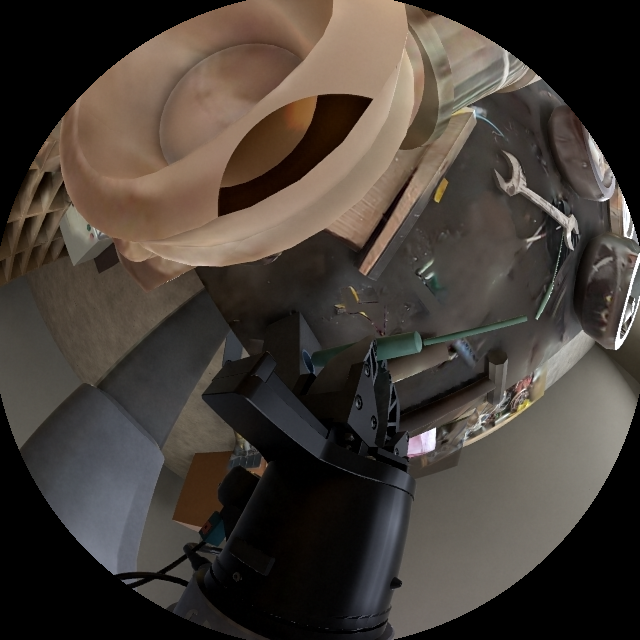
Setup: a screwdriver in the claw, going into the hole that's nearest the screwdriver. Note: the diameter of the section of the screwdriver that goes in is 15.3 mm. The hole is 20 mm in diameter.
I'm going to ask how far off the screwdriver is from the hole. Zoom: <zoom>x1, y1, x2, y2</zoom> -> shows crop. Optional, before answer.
<zoom>280, 320, 380, 420</zoom>
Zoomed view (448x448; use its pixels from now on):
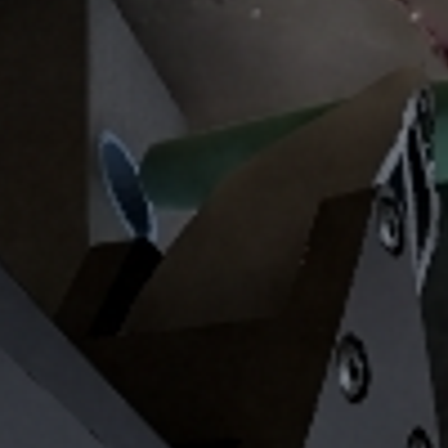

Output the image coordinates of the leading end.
(152, 178)

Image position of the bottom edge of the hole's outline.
(147, 237)

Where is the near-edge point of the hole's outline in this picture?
(113, 194)

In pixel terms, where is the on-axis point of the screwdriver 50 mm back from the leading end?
(377, 141)

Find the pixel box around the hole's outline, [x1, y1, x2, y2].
[103, 140, 151, 237]

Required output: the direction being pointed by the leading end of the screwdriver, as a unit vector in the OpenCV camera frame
[-0.75, 0.23, 0.62]

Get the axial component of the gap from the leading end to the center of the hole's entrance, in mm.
5.2 mm

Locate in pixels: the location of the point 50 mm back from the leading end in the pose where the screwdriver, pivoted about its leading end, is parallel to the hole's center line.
(394, 79)

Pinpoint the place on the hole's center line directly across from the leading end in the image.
(152, 179)

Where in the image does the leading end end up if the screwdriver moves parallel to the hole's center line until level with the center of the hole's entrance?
(128, 187)

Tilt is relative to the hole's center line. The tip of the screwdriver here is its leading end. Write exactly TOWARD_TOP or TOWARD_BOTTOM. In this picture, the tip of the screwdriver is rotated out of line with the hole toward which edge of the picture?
TOWARD_TOP

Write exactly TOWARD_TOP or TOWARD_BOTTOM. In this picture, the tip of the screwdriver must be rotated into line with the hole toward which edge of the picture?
TOWARD_BOTTOM

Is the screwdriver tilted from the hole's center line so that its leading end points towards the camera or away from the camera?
Away

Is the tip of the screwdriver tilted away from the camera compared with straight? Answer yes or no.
yes

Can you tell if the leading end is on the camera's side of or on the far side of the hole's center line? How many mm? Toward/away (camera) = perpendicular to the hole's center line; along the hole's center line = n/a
Can't tell exactly from this view: somewhere between 10.0 mm to the camera's side and 3.0 mm to the far side. A closer look or another angle would help.

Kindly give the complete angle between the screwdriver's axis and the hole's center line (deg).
29°
